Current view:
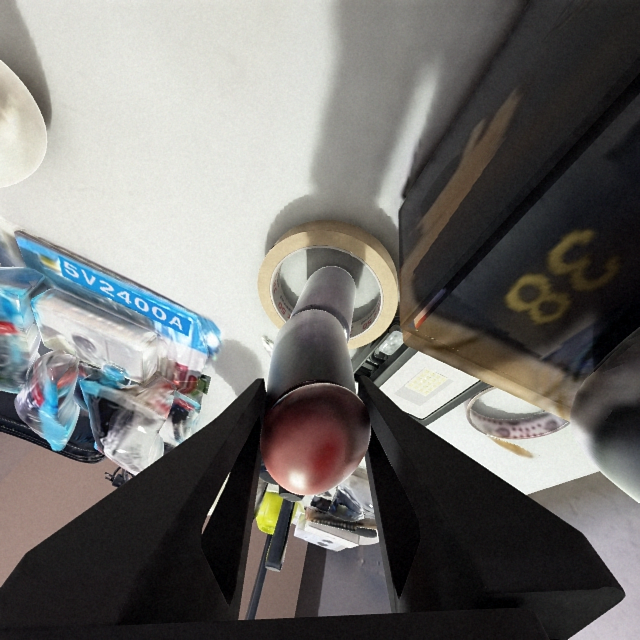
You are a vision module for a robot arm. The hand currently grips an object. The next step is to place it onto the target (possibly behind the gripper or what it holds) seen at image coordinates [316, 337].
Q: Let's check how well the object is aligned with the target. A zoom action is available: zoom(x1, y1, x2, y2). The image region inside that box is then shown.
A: zoom(120, 200, 460, 540)
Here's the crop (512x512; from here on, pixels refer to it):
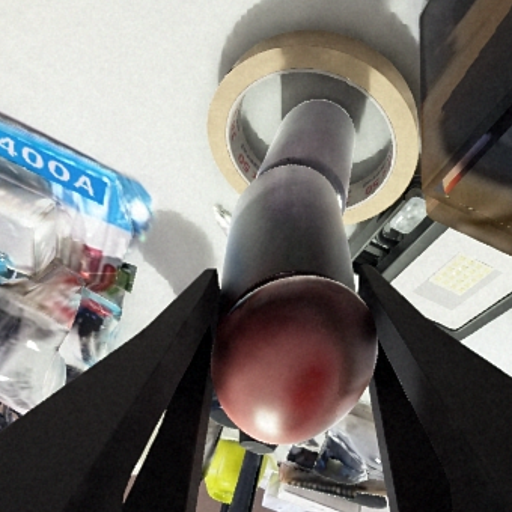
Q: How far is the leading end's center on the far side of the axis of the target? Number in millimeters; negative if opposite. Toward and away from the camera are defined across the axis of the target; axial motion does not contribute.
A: -5.1
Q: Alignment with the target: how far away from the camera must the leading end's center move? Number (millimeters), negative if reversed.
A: 5.1
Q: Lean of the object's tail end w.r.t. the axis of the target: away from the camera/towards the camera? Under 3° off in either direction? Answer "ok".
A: Towards
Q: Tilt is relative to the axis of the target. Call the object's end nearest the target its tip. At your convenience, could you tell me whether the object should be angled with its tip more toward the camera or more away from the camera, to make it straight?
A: Toward
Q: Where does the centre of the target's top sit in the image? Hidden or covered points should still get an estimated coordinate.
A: (295, 206)
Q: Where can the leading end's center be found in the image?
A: (284, 227)
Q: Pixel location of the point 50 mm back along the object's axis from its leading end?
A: (287, 320)
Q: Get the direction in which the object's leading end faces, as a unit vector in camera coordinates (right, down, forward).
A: [-0.05, -0.37, 0.93]
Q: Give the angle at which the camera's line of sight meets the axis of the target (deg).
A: 43°
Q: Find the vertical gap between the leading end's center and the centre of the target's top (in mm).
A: 17.4 mm
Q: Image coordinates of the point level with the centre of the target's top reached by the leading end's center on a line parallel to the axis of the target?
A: (294, 196)
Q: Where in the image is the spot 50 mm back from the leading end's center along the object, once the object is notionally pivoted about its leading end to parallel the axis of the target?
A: (244, 353)
